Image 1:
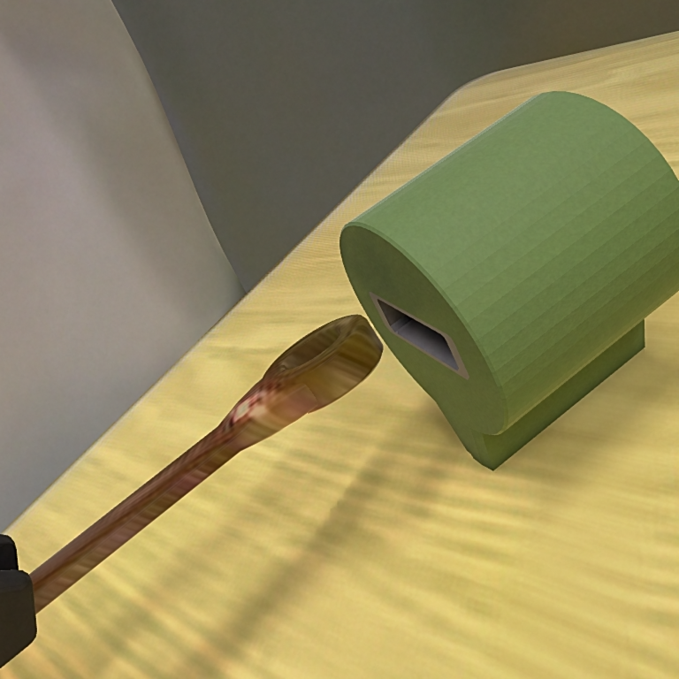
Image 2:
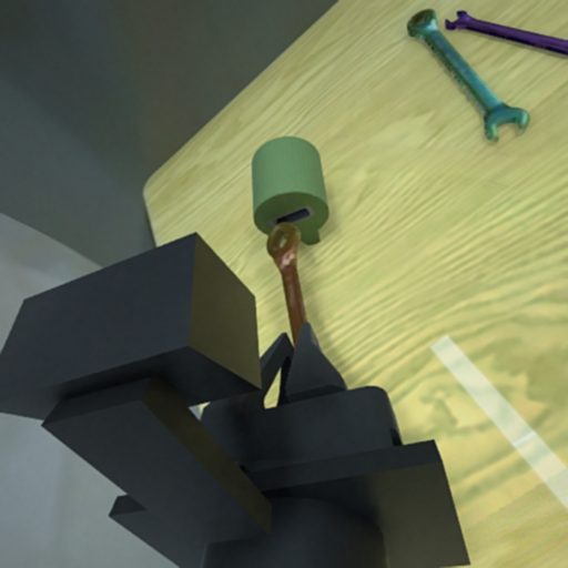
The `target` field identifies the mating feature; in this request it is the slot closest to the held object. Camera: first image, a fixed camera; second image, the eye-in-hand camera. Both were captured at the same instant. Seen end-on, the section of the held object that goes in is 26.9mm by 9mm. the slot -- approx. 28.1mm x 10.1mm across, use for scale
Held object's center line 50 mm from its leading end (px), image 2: [291, 285]

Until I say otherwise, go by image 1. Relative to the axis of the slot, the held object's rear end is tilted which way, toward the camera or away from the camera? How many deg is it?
Toward, 5°

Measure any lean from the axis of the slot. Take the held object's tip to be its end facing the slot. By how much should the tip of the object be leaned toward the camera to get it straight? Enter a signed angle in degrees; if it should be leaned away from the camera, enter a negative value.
5°

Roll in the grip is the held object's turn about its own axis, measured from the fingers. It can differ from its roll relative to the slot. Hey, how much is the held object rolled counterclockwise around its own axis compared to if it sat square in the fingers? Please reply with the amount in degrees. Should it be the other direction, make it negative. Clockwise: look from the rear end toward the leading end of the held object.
23

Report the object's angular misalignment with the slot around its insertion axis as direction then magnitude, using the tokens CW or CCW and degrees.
CCW 15

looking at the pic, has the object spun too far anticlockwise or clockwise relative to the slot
anticlockwise
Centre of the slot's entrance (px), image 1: [415, 332]
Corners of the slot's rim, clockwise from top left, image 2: [271, 221], [305, 207], [311, 215], [278, 227]

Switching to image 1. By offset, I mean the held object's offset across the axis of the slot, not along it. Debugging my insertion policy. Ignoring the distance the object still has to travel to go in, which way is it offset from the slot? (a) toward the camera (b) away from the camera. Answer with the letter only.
b

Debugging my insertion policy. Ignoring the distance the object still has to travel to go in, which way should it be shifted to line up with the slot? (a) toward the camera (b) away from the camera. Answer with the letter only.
a
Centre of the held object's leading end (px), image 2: [280, 227]
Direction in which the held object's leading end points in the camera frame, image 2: [-0.15, -0.86, 0.49]
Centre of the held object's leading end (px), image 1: [368, 328]
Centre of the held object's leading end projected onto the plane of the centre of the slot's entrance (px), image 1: [391, 311]
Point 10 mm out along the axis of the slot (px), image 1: [379, 359]
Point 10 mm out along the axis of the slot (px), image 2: [292, 229]
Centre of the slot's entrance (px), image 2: [291, 218]

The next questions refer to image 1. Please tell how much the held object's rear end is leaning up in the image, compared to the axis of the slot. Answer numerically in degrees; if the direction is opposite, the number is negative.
-2

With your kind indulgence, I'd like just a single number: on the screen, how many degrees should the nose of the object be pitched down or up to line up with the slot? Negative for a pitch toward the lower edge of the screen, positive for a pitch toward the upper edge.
-2°

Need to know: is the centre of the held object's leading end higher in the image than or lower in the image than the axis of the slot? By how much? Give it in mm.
Higher, 7.0 mm

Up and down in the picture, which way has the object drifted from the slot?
Up
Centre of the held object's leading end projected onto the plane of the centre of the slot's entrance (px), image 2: [279, 219]
